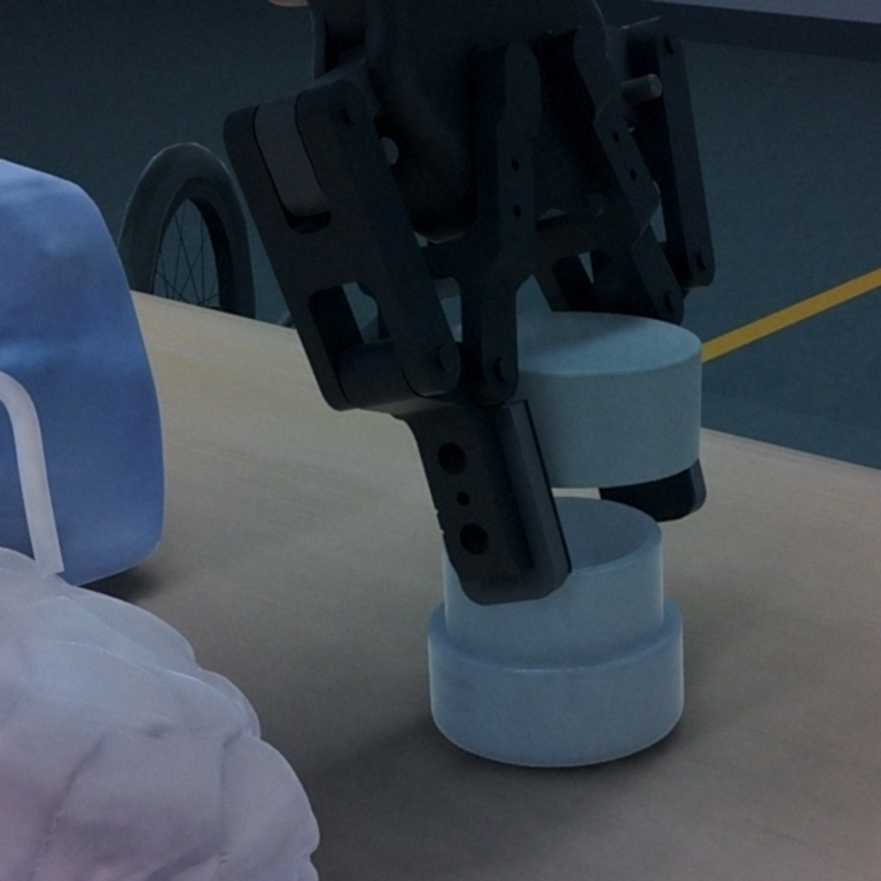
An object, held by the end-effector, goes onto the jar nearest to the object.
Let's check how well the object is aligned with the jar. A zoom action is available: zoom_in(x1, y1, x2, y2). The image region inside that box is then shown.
zoom_in(340, 200, 850, 710)
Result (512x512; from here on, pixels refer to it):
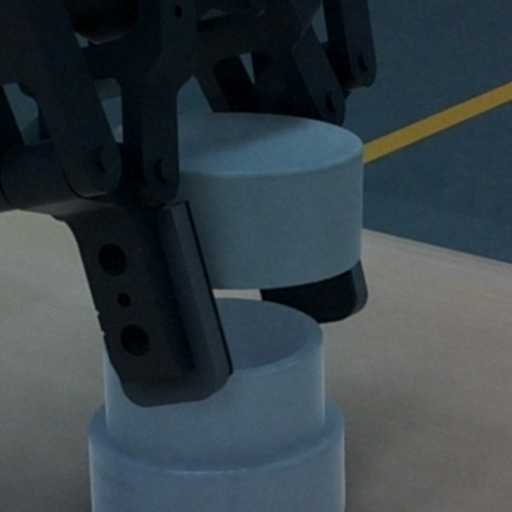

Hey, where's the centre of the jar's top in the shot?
(212, 335)

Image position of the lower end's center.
(228, 252)

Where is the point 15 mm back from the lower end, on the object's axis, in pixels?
(229, 179)

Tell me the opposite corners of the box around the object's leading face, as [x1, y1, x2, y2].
[96, 217, 361, 290]

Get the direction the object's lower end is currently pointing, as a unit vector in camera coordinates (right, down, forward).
[0.01, 0.96, 0.27]

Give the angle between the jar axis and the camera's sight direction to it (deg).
69

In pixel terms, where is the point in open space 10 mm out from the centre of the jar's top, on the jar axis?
(211, 288)

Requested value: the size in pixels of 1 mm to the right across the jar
5.0

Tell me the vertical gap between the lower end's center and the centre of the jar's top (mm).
13.8

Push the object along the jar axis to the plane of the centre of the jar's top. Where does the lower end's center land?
(230, 316)

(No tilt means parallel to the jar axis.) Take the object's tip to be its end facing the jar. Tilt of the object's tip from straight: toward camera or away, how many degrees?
Toward, 4°

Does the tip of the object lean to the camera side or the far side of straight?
It leans to the camera side, by 4°.

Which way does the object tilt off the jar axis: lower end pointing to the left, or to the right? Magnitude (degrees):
2° left

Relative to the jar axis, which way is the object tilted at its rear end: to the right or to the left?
right

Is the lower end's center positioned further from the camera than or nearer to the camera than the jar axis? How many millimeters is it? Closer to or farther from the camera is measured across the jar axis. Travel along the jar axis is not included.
10.6 mm further
